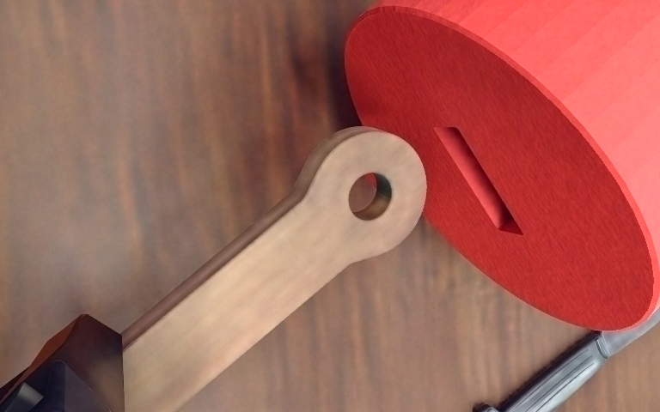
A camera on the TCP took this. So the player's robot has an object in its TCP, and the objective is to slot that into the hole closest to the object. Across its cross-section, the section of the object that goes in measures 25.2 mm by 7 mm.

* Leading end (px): [410, 152]
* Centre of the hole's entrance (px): [478, 181]
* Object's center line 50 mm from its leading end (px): [213, 317]
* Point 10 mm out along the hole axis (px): [443, 213]
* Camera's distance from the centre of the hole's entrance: 15.1 cm
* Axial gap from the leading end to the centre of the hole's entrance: 7 mm
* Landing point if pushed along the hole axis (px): [434, 131]
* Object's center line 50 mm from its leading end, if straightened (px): [216, 320]
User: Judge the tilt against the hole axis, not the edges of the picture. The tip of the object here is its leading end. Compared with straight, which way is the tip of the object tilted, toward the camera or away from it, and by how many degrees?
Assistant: Toward the camera, 4°
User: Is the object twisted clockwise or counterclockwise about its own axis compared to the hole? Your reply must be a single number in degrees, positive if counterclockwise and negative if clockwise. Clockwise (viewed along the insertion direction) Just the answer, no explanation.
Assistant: -8
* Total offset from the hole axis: 13 mm
